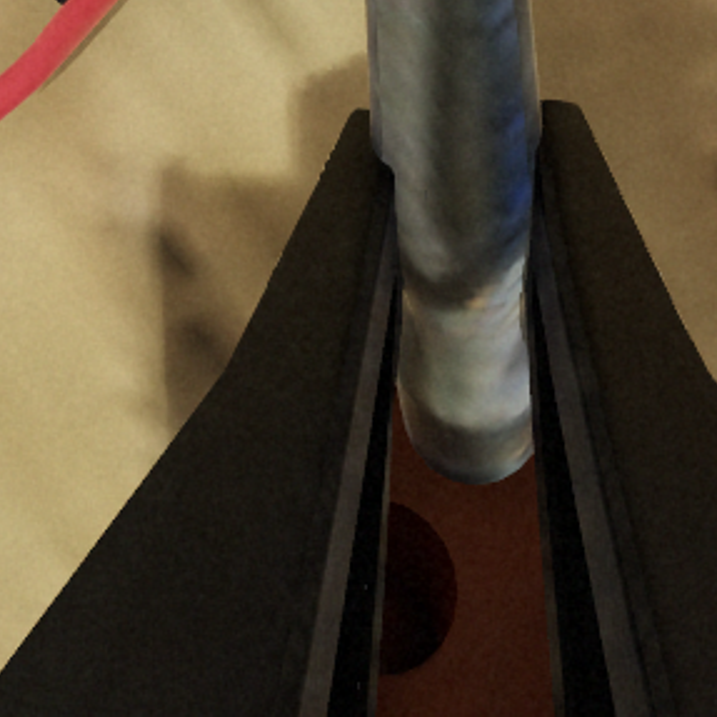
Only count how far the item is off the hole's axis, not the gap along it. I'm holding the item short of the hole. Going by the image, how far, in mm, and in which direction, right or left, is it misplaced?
6.3 mm, right

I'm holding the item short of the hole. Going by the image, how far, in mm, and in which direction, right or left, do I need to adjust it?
6.3 mm, left

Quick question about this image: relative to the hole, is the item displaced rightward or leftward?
It's displaced rightward.

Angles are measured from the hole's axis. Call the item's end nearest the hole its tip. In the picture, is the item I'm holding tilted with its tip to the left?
No

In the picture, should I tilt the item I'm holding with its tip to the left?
Yes

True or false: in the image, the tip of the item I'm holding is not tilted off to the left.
True

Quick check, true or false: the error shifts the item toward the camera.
False

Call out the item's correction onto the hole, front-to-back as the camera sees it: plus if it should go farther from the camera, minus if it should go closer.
-4.1 mm

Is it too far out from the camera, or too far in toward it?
Too far out from the camera, 4.1 mm.

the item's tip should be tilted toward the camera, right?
yes
